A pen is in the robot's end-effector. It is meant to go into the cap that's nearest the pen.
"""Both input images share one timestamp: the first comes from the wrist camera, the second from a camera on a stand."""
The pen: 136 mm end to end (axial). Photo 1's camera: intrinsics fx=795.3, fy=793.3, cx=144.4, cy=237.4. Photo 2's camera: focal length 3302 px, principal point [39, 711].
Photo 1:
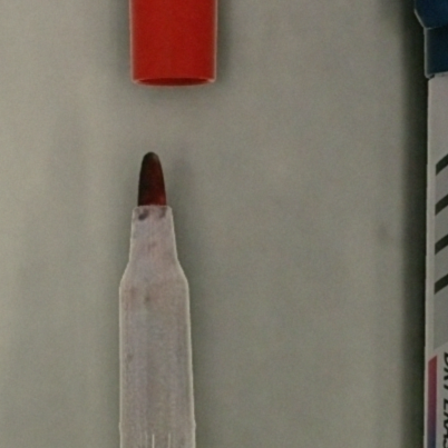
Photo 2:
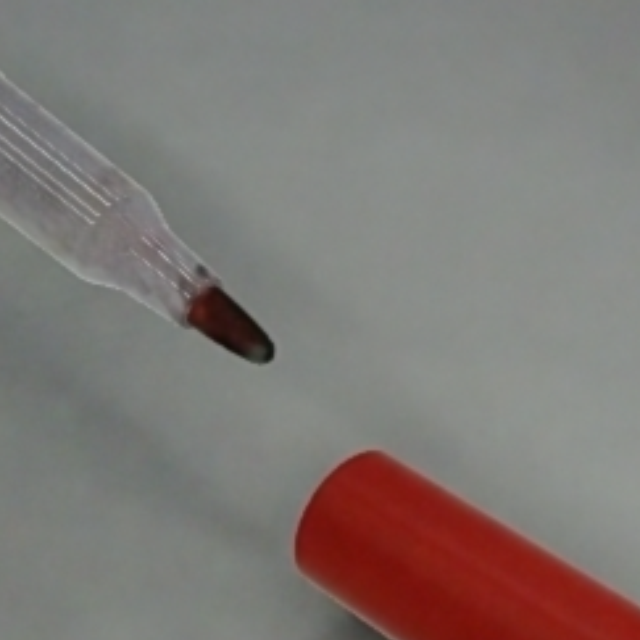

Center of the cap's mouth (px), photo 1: [173, 81]
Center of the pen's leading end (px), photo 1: [150, 152]
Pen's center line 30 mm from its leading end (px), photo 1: [156, 404]
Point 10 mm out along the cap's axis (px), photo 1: [173, 159]
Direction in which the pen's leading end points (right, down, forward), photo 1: [-0.02, -0.99, 0.13]
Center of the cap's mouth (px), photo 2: [344, 514]
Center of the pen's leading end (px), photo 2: [271, 358]
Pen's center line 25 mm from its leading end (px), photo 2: [31, 170]
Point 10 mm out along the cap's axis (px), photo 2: [247, 452]
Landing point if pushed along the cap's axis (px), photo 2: [363, 415]
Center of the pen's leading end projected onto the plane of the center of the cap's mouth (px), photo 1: [150, 74]
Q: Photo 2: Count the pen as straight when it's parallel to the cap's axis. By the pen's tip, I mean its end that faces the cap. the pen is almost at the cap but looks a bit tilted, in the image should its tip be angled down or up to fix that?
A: its tip should be angled up.
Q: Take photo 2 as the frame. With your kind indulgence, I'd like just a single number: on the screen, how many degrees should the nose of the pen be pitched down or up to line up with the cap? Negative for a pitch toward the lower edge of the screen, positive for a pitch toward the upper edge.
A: +6°
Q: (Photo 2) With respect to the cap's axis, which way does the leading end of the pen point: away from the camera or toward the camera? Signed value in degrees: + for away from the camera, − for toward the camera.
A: +11
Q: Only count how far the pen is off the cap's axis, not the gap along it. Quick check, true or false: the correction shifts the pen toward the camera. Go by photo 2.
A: False
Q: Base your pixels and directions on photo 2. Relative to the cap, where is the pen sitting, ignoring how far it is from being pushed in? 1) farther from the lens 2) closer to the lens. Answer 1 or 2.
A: 2
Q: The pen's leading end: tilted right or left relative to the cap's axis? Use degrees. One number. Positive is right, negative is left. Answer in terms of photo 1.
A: -1
